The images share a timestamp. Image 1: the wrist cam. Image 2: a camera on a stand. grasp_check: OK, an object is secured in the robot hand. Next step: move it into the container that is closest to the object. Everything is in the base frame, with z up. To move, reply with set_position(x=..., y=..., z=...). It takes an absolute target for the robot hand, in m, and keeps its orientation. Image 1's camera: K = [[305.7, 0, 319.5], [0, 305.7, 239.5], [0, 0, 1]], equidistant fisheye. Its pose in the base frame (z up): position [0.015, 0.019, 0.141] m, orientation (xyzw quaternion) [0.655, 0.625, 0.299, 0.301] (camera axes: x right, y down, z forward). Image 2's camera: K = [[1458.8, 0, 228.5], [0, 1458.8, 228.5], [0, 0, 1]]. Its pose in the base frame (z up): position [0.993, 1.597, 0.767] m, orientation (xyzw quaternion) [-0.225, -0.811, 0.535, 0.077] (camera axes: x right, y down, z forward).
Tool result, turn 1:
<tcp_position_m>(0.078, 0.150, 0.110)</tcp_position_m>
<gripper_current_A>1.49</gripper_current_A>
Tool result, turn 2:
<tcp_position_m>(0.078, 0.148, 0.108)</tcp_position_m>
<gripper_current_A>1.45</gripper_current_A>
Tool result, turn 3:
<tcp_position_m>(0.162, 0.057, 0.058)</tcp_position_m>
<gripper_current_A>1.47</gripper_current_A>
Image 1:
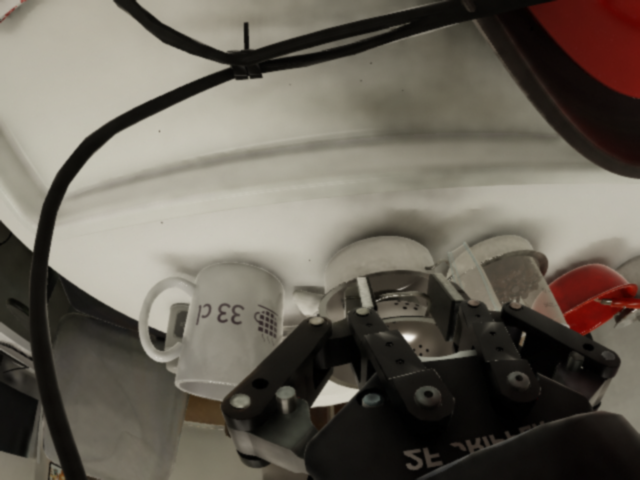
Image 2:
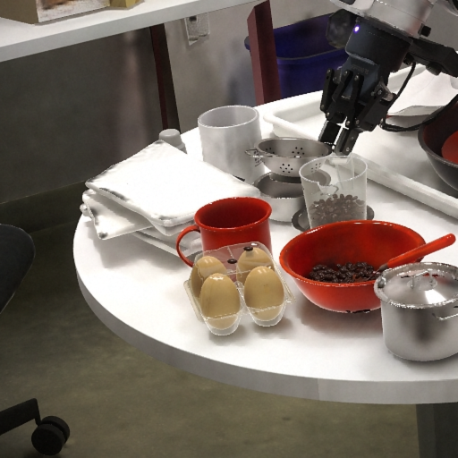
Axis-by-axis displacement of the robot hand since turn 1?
(0.084, -0.093, -0.052)

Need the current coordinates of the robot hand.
(0.162, 0.057, 0.058)

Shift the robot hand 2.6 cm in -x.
set_position(x=0.136, y=0.057, z=0.058)
